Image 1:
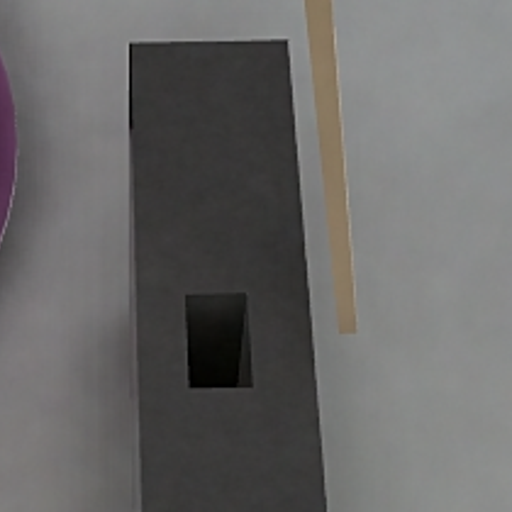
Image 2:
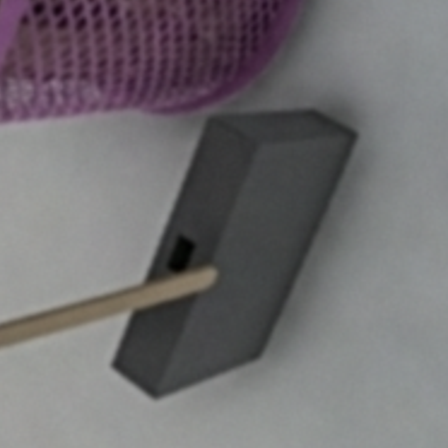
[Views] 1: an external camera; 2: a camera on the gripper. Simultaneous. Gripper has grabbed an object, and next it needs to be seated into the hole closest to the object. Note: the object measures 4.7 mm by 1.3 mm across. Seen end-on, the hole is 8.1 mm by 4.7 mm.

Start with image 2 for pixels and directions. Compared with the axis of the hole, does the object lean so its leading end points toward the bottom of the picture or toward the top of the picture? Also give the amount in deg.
up, 1°
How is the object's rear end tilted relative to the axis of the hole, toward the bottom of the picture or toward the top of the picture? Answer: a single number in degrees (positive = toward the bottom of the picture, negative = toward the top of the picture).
1
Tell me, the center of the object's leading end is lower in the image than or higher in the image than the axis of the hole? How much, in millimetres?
lower, 5 mm
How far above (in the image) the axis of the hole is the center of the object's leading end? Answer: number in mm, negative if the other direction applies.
-5
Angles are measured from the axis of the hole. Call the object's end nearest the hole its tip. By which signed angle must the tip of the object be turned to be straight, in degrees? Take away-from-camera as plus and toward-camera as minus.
+12°
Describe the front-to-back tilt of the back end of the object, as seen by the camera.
Leaning away from the camera
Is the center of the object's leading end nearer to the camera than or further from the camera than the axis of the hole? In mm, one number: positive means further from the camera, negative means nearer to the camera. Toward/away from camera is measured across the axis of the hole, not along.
-8
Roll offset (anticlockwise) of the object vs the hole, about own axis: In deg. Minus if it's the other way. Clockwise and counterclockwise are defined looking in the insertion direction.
-2
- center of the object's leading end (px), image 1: (347, 310)
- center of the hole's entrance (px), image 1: (218, 340)
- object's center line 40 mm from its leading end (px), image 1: (323, 45)
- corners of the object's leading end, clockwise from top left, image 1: (336, 281), (354, 280), (357, 340), (339, 341)
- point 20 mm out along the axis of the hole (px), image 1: (231, 187)
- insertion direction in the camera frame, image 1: [0.03, 0.54, 0.84]
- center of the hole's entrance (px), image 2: (180, 255)
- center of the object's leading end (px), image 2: (213, 274)
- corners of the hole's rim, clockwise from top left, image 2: (179, 232), (196, 244), (182, 278), (165, 266)
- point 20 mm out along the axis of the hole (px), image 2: (119, 269)
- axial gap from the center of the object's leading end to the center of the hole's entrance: 2 mm
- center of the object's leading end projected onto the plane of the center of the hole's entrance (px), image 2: (218, 273)
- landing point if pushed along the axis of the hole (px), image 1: (344, 322)
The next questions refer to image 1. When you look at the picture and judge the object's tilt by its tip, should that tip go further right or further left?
The tip should go further left.
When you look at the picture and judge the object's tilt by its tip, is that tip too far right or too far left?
The tip is too far right.
